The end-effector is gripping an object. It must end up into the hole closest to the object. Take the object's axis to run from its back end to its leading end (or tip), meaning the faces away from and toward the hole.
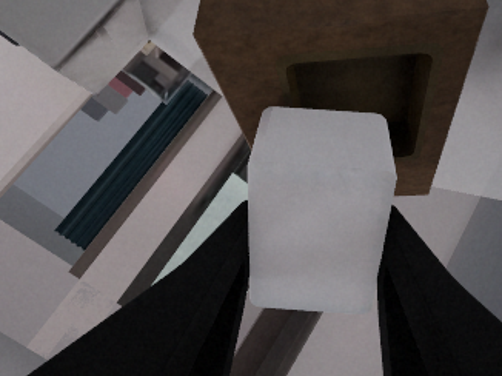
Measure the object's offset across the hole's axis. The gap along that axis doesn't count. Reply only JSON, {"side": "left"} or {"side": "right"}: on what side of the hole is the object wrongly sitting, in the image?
{"side": "left"}
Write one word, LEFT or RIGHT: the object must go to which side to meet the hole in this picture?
RIGHT
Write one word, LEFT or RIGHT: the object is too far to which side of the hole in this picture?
LEFT
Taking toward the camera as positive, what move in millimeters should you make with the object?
11.1 mm
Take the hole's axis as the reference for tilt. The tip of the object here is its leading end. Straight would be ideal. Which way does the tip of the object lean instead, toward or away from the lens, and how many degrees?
Away from the lens, 24°
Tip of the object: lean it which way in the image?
Left
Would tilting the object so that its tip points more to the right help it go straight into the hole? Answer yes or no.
no
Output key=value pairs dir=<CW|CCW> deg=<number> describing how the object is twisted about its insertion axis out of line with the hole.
dir=CW deg=8
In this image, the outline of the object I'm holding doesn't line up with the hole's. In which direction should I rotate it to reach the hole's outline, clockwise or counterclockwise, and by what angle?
Counterclockwise, 8°.
